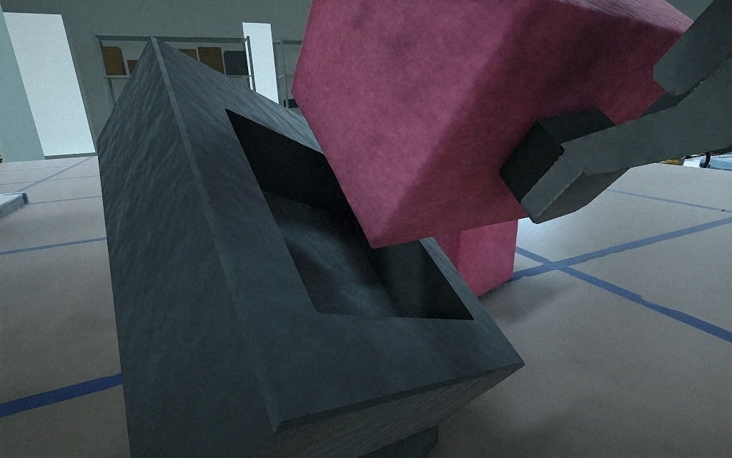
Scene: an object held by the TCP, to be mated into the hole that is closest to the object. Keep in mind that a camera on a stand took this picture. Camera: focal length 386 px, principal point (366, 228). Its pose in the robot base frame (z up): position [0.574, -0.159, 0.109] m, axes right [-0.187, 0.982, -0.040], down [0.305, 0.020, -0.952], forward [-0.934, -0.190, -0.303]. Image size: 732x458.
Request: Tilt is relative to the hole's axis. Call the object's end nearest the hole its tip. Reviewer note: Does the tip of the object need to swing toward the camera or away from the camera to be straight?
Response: The tip needs to swing 27° toward the camera.

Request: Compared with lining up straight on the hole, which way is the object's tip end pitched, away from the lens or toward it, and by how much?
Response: Away from the lens, 27°

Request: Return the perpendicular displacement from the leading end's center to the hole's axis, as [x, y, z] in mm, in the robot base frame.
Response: [22.7, 0.1, -0.7]

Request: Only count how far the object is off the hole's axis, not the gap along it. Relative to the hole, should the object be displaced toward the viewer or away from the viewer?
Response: Toward the viewer

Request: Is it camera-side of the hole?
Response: No.

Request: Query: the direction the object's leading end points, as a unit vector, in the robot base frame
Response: [-0.45, -0.46, -0.76]

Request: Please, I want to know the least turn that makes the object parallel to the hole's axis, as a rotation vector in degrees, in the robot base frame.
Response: [-11, -19, 18]

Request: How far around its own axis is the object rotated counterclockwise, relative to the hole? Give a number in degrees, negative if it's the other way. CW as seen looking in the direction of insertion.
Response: +3

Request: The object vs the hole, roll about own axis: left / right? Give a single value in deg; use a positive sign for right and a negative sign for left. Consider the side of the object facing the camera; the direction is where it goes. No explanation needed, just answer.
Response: +3

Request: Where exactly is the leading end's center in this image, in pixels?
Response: (411, 156)

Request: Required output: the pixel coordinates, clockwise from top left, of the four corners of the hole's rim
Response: (224, 107), (375, 178), (474, 319), (317, 318)

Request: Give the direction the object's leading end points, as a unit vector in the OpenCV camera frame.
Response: [-0.34, 0.58, 0.74]

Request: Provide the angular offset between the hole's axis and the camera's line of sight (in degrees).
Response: 68°

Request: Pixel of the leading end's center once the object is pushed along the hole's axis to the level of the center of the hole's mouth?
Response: (372, 198)

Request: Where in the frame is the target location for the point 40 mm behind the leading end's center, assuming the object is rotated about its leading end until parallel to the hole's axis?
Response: (514, 45)
